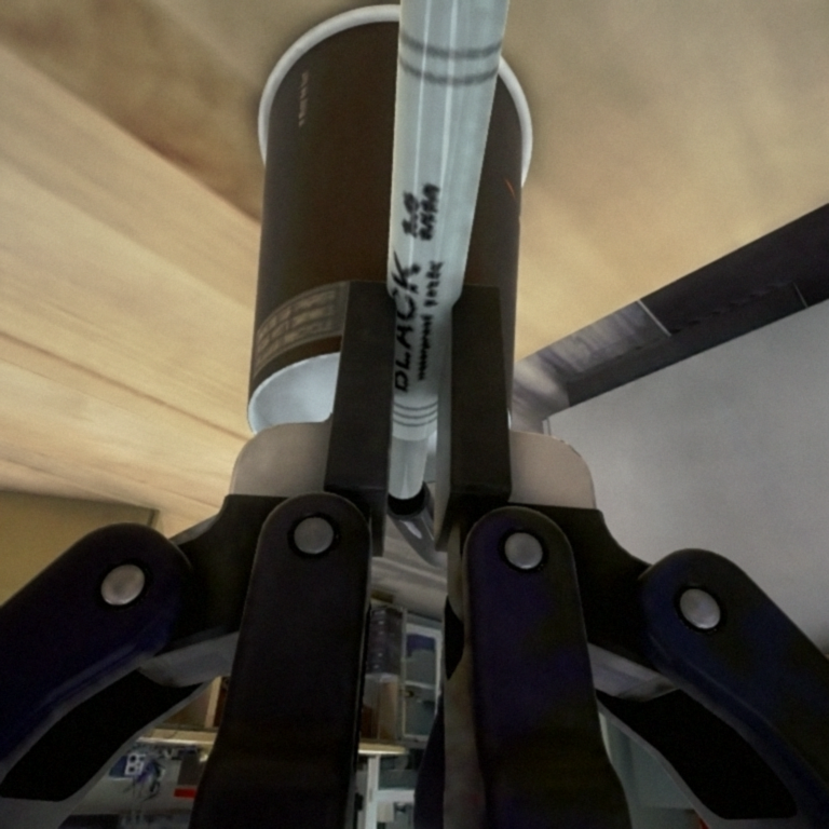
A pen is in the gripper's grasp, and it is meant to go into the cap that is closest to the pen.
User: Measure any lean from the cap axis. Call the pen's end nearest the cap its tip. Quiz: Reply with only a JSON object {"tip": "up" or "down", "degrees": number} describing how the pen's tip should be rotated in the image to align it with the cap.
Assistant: {"tip": "up", "degrees": 3}

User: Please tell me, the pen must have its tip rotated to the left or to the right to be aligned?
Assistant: To the right.

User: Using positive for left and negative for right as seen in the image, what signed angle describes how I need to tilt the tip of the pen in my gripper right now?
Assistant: -19°

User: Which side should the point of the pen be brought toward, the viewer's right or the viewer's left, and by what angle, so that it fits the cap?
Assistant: The viewer's right, 19°

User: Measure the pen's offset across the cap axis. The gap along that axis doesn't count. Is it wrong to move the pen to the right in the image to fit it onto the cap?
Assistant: Yes

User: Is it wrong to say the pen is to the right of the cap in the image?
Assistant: No

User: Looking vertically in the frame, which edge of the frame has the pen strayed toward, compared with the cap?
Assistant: The bottom edge

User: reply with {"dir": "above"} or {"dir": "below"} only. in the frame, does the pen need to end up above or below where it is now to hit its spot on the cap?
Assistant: {"dir": "above"}

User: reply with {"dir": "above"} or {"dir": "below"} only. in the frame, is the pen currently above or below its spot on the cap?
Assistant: {"dir": "below"}
